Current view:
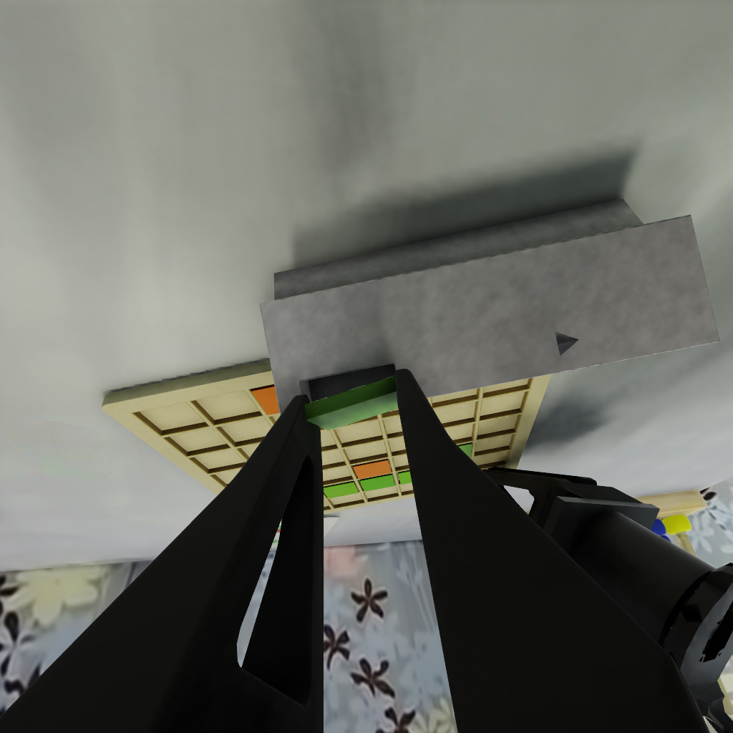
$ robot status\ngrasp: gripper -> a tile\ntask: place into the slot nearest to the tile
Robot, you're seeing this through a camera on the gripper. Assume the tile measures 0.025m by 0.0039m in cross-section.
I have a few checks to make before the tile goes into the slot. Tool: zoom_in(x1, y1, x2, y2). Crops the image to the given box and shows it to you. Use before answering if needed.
zoom_in(230, 300, 500, 570)
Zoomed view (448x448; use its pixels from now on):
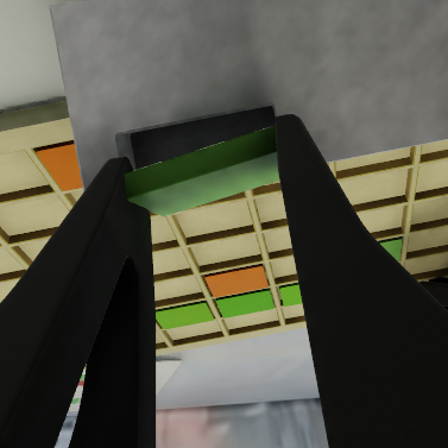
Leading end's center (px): (226, 186)
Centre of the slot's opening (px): (198, 140)
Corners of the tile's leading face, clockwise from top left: (156, 196), (290, 154), (296, 175), (162, 217)
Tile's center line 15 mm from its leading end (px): (212, 172)
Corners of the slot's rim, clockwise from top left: (114, 133), (273, 101), (283, 148), (122, 179)
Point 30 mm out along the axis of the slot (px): (178, 142)
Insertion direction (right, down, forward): [0.05, 0.03, 1.00]
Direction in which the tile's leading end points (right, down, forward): [0.14, 0.24, 0.96]
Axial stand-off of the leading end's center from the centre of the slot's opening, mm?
Unclear when looking along the axis: roughly 0 to 10 mm. A look from the side would settle it.
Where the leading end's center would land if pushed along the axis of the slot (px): (226, 185)
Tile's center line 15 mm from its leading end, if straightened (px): (221, 192)
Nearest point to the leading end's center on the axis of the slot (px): (197, 140)
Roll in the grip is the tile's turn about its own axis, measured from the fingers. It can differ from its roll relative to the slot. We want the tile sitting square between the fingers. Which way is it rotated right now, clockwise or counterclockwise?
Right now it's rotated counterclockwise, by 9°.
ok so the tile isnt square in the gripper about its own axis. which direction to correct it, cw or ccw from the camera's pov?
cw
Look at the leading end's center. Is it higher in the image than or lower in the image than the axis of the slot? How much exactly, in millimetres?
Lower, 8 mm
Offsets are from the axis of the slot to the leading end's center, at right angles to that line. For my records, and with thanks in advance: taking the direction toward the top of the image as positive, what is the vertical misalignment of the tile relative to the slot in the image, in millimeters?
-8 mm
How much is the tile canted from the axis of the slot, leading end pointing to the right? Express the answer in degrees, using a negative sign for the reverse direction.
5
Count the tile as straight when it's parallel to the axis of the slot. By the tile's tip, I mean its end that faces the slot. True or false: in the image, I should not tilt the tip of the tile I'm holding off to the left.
False
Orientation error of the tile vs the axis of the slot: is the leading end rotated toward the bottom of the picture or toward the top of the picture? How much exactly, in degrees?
Down, 12°
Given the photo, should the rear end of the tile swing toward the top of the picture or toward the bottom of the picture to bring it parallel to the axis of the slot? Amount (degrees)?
Down, 12°
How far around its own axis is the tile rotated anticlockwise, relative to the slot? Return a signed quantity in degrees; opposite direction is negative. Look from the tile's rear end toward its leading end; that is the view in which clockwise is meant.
7
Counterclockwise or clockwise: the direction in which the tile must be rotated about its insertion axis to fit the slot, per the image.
clockwise
